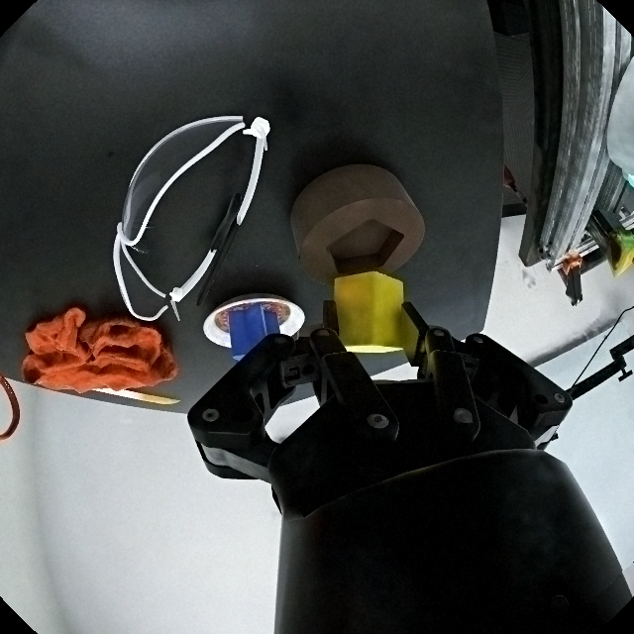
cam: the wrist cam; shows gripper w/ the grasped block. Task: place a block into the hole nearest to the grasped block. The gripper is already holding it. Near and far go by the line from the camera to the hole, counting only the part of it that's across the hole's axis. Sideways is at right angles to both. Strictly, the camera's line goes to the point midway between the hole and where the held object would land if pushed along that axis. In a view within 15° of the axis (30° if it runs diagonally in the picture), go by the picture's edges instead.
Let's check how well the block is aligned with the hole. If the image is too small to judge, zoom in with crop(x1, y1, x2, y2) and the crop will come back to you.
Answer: crop(280, 220, 480, 420)
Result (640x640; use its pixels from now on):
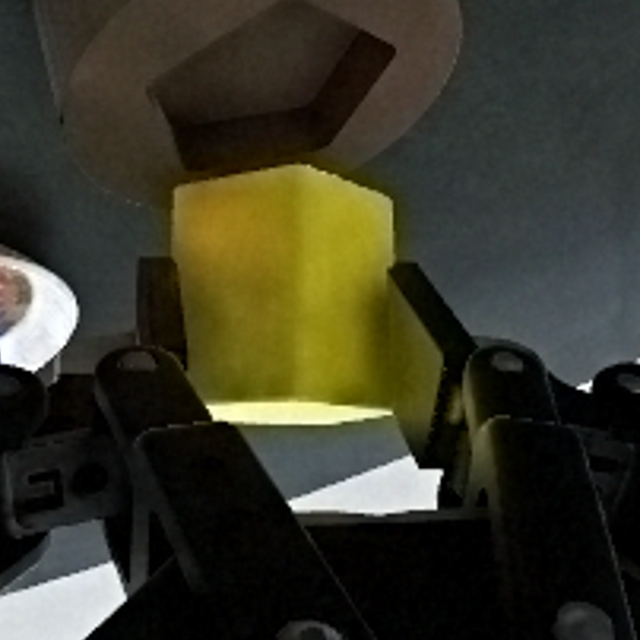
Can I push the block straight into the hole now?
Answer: No. Tilt the block's rear end 19° right and 10° closer to the camera, pivoting on its leading end. Move the block 6 mm right and 19 mm closer to the camera. Then guide it straight in.
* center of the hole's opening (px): x=270, y=94
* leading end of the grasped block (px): x=279, y=203
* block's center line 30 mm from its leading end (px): x=279, y=361
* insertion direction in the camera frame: [-0.22, -0.87, 0.45]
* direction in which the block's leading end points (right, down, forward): [0.04, -0.98, 0.21]
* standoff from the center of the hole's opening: 10 mm
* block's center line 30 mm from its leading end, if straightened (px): x=330, y=344
